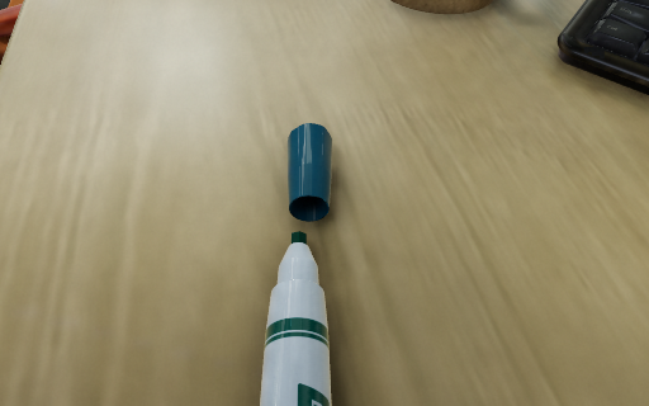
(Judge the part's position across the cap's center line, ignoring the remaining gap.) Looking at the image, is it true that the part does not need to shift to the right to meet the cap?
No
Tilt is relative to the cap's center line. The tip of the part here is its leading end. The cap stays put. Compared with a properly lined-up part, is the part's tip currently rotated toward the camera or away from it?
The tip is rotated 2° away from the camera.
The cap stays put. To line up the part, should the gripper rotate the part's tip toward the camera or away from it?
Rotate the tip 2° toward the camera.
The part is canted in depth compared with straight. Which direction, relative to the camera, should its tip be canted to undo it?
Toward the camera
